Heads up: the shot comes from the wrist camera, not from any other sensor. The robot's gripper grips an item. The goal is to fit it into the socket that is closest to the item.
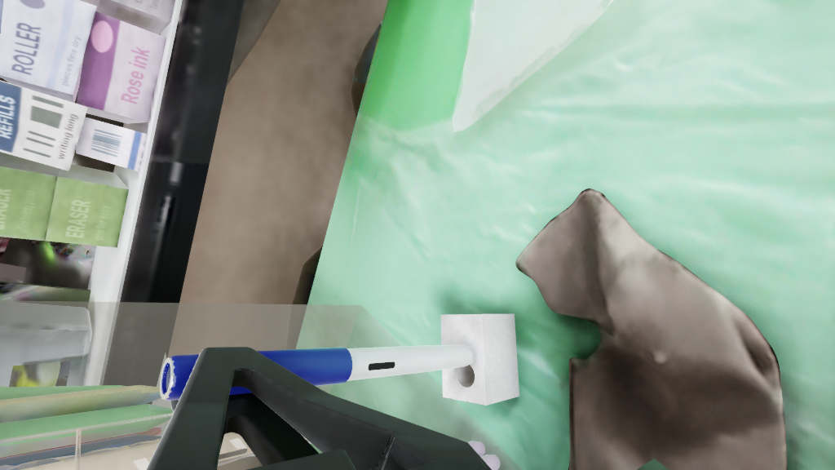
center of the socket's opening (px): (465, 375)
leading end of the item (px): (469, 355)
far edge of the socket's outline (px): (456, 376)
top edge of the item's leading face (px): (467, 346)
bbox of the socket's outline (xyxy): [456, 362, 474, 387]
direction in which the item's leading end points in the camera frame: [0.70, 0.17, 0.70]
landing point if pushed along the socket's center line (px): (470, 354)
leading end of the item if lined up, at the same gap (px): (463, 375)

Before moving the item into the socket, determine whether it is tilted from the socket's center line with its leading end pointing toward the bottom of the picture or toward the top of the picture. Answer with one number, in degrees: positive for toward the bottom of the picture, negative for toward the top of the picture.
1.4

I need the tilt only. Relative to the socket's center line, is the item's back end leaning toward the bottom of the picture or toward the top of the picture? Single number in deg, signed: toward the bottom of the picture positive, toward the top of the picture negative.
-1.4

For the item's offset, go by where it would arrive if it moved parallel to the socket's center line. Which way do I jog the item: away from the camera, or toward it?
away

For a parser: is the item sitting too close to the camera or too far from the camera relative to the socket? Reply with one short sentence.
It is too close to the camera.

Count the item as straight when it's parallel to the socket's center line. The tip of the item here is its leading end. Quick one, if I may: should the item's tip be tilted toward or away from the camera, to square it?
Toward

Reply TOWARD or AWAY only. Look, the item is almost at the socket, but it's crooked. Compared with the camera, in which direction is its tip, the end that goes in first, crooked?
AWAY

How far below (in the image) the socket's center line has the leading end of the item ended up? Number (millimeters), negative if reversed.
-9.5
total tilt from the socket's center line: 2.8°
